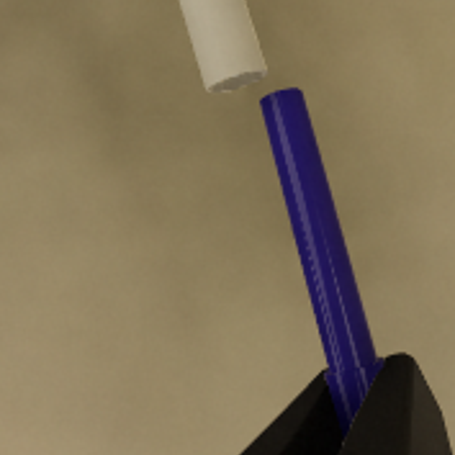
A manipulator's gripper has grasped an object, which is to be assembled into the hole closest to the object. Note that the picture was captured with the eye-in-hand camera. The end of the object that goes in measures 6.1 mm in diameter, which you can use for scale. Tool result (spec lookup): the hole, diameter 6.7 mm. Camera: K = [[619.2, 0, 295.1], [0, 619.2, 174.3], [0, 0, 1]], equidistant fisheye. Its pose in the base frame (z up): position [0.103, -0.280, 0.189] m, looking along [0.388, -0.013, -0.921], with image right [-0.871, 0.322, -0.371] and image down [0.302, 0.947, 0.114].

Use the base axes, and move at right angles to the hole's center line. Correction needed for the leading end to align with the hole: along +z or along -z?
+z
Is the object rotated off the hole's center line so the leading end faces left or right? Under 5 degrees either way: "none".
none
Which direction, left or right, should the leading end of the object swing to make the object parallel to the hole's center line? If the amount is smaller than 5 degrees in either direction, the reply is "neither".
neither
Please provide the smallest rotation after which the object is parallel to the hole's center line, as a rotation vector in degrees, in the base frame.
[-9, 0, 0]
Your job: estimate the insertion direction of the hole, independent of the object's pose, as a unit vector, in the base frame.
[0.00, -1.00, -0.03]
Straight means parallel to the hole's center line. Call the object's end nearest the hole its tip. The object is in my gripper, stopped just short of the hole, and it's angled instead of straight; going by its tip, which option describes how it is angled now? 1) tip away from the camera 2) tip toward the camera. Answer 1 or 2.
1
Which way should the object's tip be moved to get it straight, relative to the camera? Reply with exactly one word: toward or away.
toward
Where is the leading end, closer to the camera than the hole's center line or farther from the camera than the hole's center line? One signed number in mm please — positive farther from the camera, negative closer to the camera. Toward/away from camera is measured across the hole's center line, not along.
4.8
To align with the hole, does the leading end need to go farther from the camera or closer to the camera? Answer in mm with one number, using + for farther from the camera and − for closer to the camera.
-4.8
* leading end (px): (281,97)
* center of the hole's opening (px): (237,82)
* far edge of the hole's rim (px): (239,87)
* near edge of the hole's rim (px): (234,76)
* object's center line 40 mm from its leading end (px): (360,391)
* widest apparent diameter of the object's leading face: 44 px
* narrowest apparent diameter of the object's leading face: 14 px
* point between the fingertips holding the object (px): (382,388)
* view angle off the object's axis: 72.0 degrees
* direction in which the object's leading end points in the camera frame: [-0.25, -0.95, 0.19]
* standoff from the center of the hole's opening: 2.8 mm
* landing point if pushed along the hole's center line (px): (274,77)
